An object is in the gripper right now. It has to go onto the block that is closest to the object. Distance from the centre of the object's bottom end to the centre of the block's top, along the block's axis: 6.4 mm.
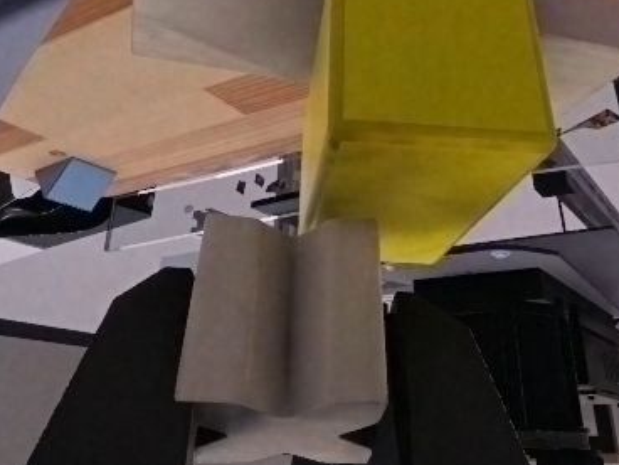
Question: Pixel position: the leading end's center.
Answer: (293, 259)
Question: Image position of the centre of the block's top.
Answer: (397, 217)
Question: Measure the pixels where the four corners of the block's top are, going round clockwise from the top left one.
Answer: (329, 133), (563, 149), (437, 266), (296, 259)
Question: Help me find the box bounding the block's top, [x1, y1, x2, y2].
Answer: [296, 133, 563, 266]
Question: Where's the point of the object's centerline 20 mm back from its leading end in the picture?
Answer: (285, 398)
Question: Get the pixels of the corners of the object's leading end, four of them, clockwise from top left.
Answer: (205, 212), (381, 217), (366, 297), (218, 294)
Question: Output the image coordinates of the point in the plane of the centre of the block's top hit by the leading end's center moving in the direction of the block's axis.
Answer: (295, 218)
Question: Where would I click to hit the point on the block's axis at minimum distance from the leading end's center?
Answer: (399, 259)
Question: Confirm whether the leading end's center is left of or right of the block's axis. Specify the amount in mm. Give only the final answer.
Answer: Left, 16.2 mm
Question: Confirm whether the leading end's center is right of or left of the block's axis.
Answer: Left
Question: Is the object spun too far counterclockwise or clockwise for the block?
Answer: Counterclockwise
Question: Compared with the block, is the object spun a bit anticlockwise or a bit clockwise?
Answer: anticlockwise
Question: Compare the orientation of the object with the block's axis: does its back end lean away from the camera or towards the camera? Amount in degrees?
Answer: Towards, 15°
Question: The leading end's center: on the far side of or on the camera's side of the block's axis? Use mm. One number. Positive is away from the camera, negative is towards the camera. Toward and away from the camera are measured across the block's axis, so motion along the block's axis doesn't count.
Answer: 1.0
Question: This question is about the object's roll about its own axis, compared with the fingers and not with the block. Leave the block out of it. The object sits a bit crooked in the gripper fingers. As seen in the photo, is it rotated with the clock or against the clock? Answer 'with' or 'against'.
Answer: against
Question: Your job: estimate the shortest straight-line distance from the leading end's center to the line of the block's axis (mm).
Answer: 16.3 mm
